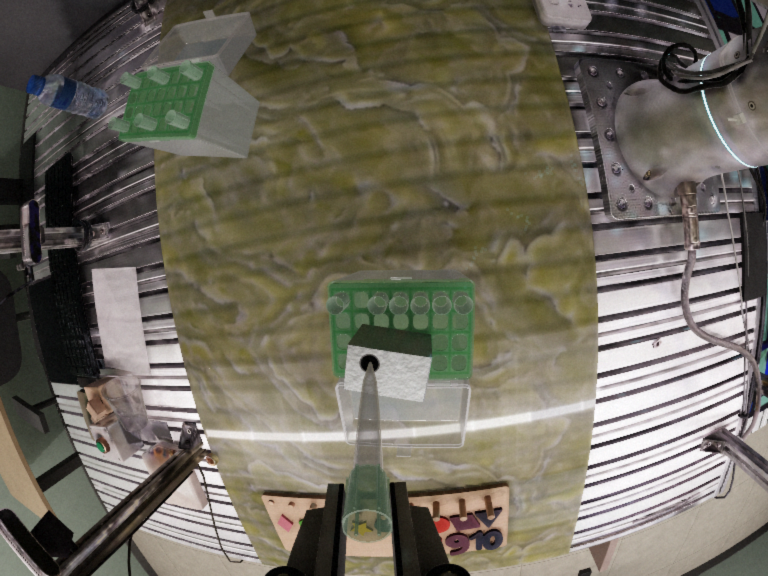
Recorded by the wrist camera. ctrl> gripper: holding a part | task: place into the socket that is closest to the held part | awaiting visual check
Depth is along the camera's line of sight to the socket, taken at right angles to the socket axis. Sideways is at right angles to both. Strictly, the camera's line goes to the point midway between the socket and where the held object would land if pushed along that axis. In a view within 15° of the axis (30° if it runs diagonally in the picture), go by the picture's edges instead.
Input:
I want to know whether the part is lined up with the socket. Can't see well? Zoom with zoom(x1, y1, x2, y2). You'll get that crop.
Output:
zoom(320, 320, 420, 420)
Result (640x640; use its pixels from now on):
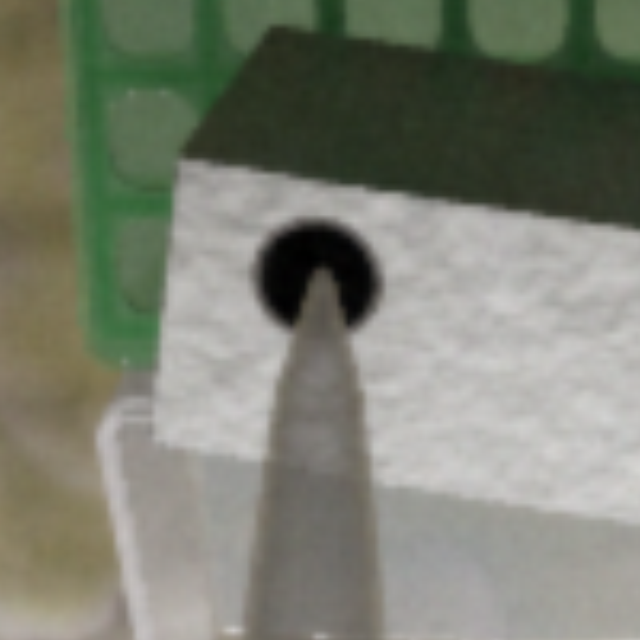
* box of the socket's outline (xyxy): [259, 224, 375, 333]
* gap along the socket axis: 2.3 mm
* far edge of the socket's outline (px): (295, 328)
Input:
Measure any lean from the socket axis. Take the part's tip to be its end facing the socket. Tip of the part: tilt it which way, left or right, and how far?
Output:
7° to the right
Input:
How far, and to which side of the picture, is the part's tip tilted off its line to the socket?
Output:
7° to the left
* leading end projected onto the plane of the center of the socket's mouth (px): (325, 267)
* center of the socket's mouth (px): (317, 279)
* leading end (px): (322, 274)
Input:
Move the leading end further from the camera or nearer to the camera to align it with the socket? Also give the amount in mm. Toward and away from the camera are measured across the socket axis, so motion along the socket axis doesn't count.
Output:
further, 1.7 mm
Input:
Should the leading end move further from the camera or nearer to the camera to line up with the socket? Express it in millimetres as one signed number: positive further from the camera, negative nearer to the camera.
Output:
1.7
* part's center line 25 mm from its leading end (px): (320, 358)
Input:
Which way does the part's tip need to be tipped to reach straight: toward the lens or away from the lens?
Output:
Toward the lens, by 5°.
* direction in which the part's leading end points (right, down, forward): [-0.03, -0.11, 0.99]
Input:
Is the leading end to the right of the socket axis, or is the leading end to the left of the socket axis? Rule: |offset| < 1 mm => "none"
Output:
none
